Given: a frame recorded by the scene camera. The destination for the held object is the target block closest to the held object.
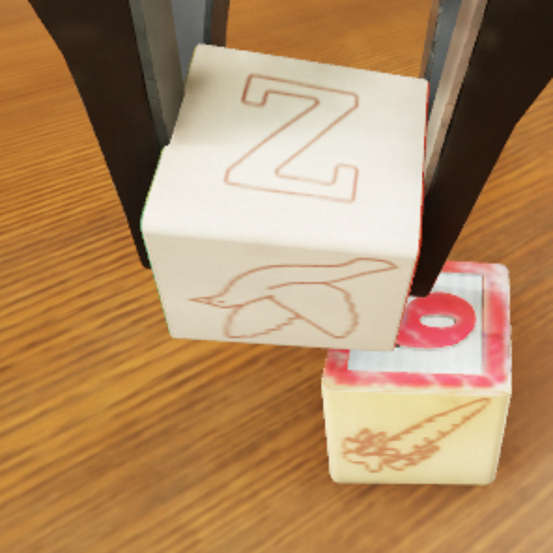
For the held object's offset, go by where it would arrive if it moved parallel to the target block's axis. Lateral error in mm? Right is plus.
-19 mm
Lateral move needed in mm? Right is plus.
19 mm
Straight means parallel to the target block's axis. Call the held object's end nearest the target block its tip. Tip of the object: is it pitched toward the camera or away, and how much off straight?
Away, 12.8°
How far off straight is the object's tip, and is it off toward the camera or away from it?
12.8°, away from the camera
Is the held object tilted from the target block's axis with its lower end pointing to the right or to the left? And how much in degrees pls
left, 5.2°
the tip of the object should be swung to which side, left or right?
right
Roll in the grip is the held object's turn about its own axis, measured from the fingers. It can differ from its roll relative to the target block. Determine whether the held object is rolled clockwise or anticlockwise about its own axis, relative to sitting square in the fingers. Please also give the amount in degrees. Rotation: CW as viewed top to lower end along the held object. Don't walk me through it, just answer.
anticlockwise, 0.3°
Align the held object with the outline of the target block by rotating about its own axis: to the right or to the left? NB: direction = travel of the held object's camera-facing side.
left
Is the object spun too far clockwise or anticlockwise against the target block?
anticlockwise
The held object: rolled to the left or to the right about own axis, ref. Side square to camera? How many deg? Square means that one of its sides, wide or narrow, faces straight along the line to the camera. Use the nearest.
left, 6.3°
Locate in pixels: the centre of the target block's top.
(423, 319)
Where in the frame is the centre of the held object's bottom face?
(300, 261)
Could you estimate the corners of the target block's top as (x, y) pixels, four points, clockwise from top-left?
(345, 252), (509, 262), (513, 395), (318, 389)
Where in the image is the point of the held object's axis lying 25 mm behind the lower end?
(302, 161)
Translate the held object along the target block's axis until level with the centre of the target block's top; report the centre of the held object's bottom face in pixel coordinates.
(306, 317)
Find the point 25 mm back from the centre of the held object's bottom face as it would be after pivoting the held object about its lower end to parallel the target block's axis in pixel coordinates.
(286, 131)
